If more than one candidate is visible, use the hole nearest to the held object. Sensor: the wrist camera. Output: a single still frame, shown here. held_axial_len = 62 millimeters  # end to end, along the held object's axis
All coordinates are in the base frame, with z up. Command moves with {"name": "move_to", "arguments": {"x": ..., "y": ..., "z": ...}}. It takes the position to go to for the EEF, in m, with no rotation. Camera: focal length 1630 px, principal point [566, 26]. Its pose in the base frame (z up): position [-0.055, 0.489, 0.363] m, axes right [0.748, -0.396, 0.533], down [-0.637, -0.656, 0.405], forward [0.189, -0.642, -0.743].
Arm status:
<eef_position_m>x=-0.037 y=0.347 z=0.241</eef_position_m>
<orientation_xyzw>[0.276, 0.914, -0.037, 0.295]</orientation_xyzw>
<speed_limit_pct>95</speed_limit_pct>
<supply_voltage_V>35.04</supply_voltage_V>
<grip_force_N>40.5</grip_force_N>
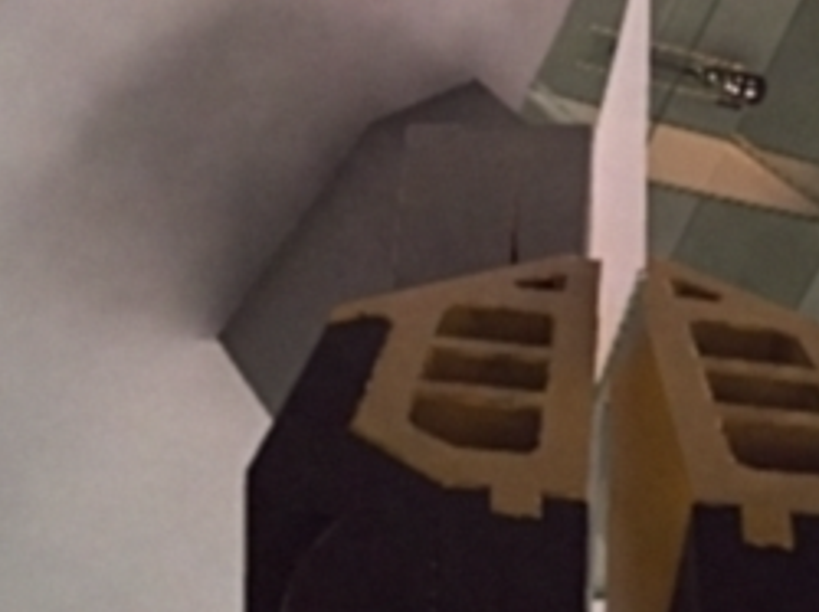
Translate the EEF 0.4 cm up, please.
{"name": "move_to", "arguments": {"x": -0.037, "y": 0.347, "z": 0.245}}
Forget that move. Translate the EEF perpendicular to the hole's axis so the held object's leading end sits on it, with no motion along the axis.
{"name": "move_to", "arguments": {"x": -0.044, "y": 0.353, "z": 0.227}}
